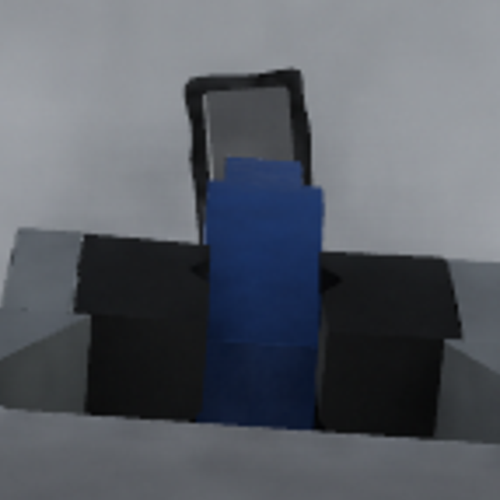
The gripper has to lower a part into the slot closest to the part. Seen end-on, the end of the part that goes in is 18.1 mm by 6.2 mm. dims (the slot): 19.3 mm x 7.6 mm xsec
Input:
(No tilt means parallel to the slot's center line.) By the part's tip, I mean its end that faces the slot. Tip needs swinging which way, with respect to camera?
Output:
Away from the camera.

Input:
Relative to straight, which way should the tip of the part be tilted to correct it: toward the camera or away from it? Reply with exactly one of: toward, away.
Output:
away

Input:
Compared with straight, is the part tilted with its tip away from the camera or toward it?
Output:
It's tilted with its tip toward the camera.

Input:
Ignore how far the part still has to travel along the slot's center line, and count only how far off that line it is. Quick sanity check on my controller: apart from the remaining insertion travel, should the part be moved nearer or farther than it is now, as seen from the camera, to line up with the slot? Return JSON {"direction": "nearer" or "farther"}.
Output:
{"direction": "nearer"}

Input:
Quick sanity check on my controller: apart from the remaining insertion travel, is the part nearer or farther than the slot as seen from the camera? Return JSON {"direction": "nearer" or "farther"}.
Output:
{"direction": "farther"}

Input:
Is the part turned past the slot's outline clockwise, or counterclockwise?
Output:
clockwise
